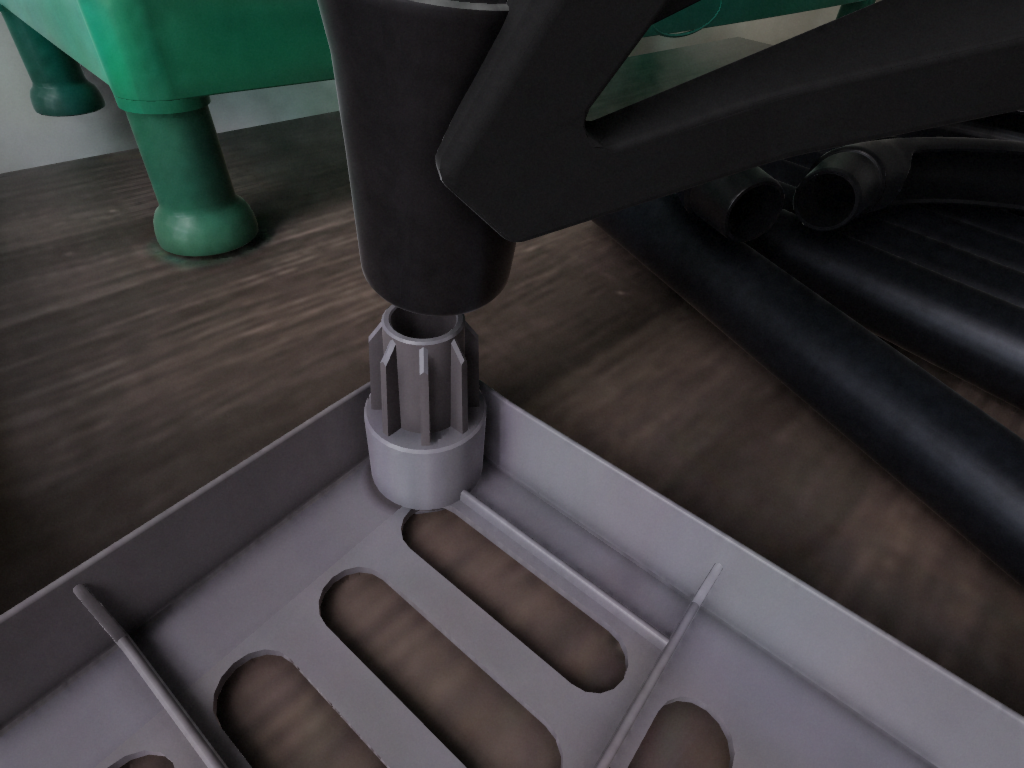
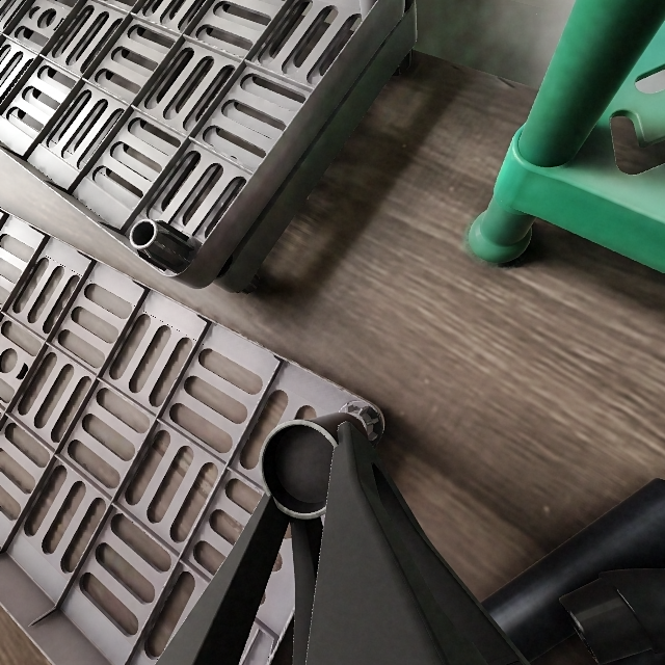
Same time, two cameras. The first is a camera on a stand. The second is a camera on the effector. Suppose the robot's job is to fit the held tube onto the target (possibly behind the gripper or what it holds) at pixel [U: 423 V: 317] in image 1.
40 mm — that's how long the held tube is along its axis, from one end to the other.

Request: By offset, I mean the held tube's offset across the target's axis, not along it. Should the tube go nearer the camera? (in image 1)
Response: No

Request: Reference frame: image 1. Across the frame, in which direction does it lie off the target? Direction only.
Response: right

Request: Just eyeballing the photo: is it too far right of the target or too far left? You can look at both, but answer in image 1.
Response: It's too far right.

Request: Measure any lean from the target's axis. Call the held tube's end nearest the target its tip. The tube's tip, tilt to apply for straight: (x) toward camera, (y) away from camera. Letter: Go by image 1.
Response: x

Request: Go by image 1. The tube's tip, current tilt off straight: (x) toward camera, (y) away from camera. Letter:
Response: y

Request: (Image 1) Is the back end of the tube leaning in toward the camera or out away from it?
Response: toward

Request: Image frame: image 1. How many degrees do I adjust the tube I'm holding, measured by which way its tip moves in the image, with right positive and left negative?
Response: 3°
